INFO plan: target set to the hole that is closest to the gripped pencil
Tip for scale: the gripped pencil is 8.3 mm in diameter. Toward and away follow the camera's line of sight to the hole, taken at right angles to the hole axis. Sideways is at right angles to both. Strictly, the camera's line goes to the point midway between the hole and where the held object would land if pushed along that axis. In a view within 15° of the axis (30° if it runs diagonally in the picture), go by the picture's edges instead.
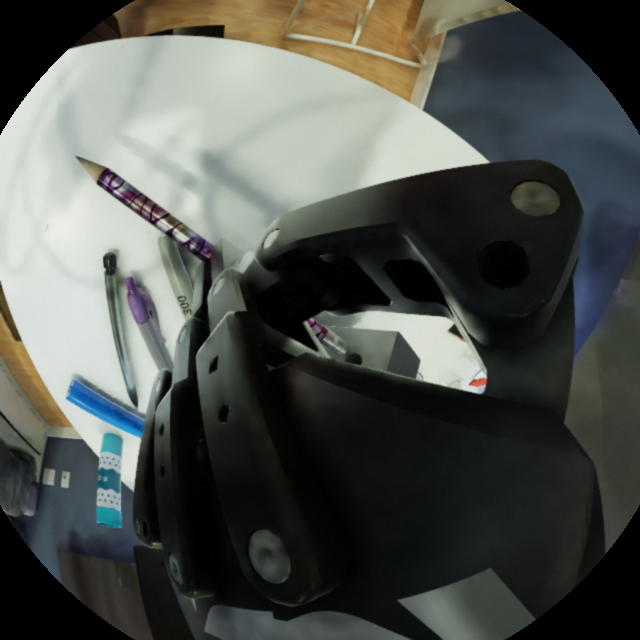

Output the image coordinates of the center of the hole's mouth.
[352, 362]
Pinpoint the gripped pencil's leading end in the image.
[343, 349]
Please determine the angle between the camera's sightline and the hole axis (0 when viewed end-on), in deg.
37.4°
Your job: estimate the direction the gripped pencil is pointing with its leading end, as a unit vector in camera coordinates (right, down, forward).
[0.66, 0.49, 0.56]
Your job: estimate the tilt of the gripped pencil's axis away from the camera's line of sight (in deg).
47.6°
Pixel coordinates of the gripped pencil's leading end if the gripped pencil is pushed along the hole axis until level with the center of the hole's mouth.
[346, 351]
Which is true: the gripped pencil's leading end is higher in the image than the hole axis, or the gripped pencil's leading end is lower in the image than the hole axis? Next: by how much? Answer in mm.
higher, 3.1 mm
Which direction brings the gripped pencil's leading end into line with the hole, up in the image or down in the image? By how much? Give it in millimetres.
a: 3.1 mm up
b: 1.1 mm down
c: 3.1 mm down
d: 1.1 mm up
c
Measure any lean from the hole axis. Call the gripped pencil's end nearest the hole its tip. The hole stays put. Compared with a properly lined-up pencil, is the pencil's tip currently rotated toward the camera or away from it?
The tip is rotated 6.8° toward the camera.
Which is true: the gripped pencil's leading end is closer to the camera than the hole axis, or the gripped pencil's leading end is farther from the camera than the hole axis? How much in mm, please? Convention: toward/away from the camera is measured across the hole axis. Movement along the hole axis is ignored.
farther, 8.5 mm
